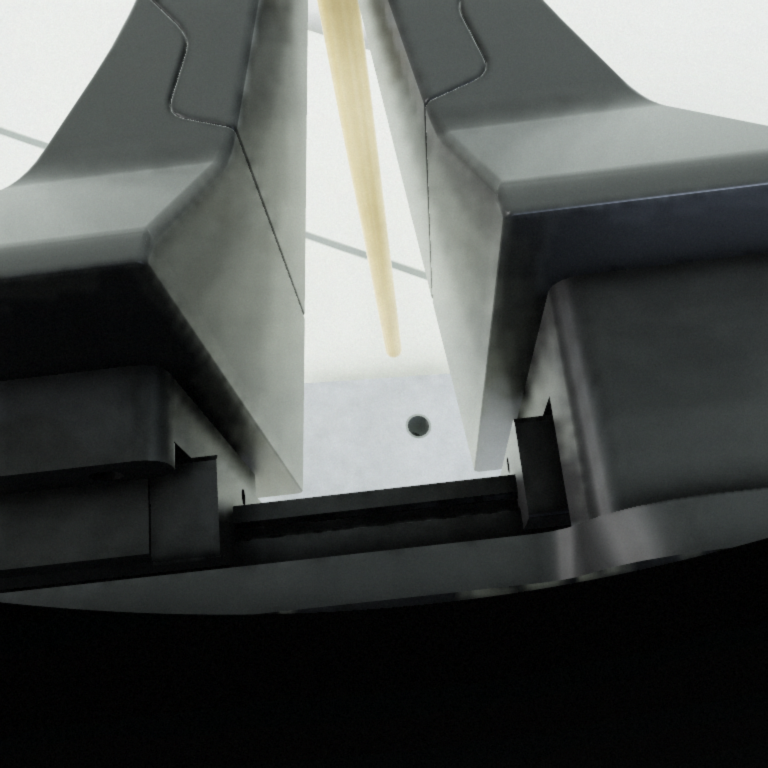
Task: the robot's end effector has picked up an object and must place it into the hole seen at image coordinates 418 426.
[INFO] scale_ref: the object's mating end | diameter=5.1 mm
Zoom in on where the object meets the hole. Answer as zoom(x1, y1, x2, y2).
zoom(270, 250, 500, 480)
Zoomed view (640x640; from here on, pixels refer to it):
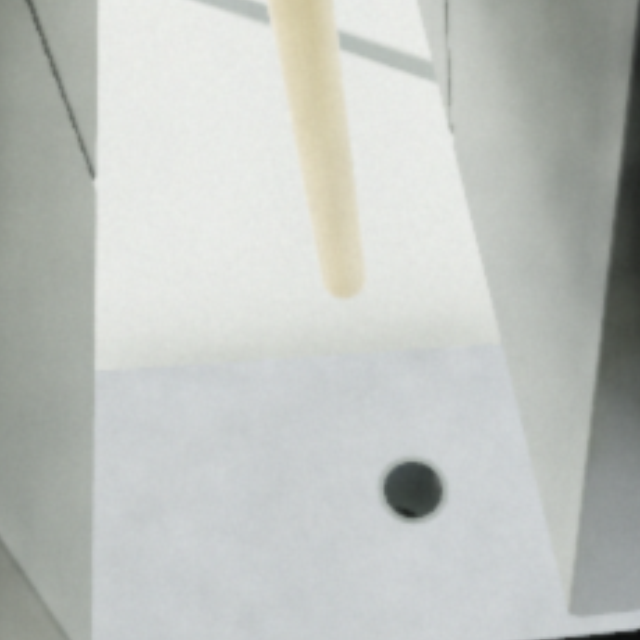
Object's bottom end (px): [344, 279]
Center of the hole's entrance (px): [413, 489]
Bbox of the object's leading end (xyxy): [321, 258, 367, 301]
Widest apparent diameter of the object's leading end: 46 px
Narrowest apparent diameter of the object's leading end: 43 px
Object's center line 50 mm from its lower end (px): [317, 110]
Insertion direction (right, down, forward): [-0.07, 0.35, 0.93]
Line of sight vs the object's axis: 18.1 degrees
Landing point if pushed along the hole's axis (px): [336, 314]
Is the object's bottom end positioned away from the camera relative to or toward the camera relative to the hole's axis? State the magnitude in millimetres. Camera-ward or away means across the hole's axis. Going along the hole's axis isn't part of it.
Away, 17.8 mm
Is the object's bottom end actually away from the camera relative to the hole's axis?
Yes
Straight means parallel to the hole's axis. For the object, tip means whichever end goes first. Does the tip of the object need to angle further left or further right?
Further left
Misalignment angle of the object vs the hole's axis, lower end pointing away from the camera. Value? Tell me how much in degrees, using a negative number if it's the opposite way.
+6.6
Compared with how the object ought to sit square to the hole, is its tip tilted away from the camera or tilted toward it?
Away from the camera
